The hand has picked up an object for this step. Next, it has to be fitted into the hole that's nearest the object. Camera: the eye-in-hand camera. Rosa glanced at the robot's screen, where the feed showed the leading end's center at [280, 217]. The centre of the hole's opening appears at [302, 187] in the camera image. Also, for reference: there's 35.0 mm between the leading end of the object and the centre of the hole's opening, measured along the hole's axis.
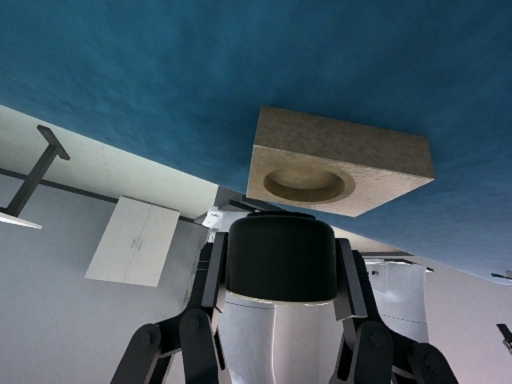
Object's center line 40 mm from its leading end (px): [279, 291]
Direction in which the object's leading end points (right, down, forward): [0.05, -0.96, 0.27]
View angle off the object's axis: 81°
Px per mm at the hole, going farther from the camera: 0.6
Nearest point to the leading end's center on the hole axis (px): [298, 231]
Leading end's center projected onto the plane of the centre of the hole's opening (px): [286, 165]
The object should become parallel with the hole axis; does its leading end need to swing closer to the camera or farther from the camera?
Farther
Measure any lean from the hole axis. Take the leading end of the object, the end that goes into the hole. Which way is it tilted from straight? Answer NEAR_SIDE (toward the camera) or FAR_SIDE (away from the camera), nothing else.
NEAR_SIDE
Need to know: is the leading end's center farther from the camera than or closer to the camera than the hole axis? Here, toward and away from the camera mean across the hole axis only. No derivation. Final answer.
Closer
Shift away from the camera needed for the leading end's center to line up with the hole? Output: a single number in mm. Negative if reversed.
30.6
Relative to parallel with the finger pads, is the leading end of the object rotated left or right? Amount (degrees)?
0°
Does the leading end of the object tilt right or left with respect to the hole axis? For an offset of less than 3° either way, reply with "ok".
Left
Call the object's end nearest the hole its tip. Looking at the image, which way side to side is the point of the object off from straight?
Left
